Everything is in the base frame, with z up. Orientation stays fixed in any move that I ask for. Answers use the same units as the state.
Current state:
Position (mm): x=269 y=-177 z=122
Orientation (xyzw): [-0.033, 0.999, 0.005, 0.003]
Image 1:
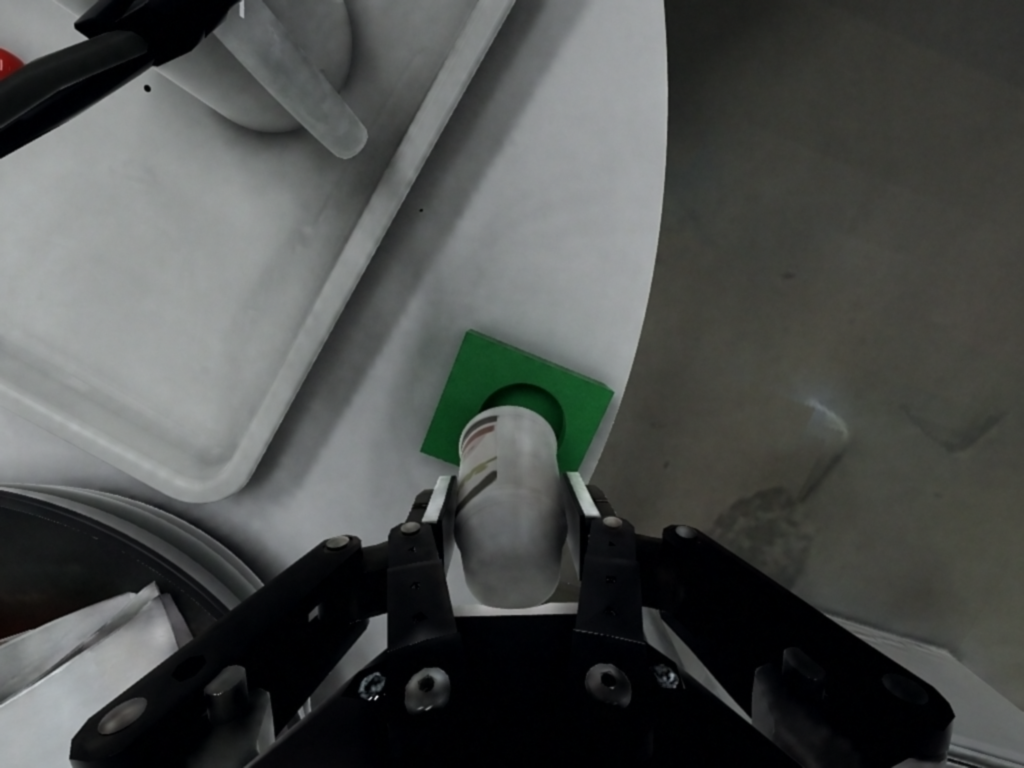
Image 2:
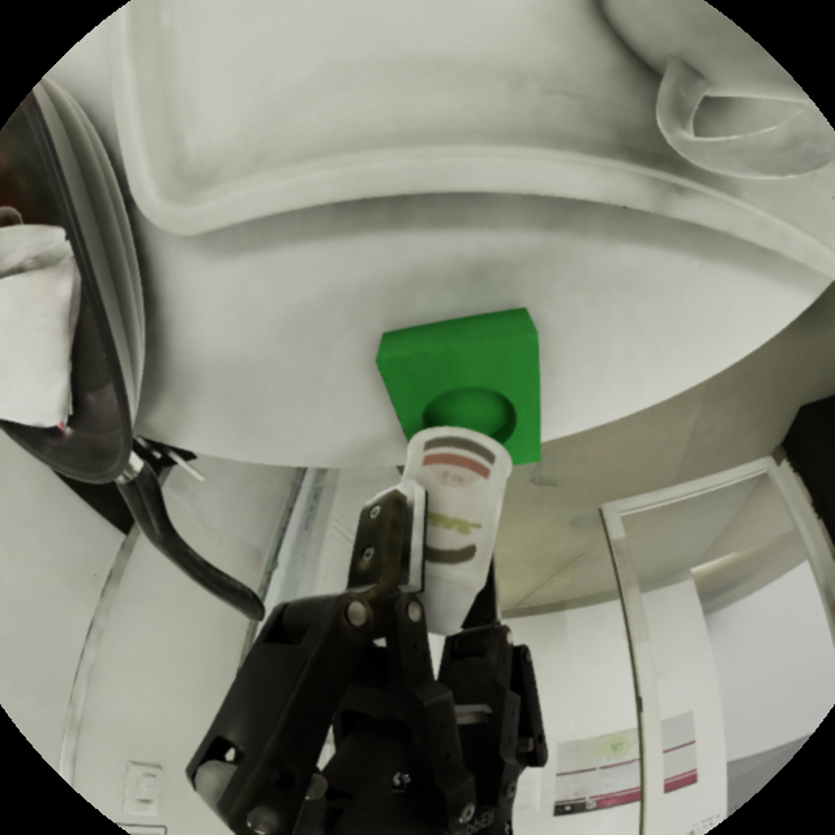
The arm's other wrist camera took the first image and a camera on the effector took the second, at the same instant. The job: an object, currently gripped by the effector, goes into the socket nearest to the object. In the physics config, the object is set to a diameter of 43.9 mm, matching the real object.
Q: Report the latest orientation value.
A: [-0.033, 0.999, 0.005, 0.003]

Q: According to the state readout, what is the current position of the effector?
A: x=269 y=-177 z=122
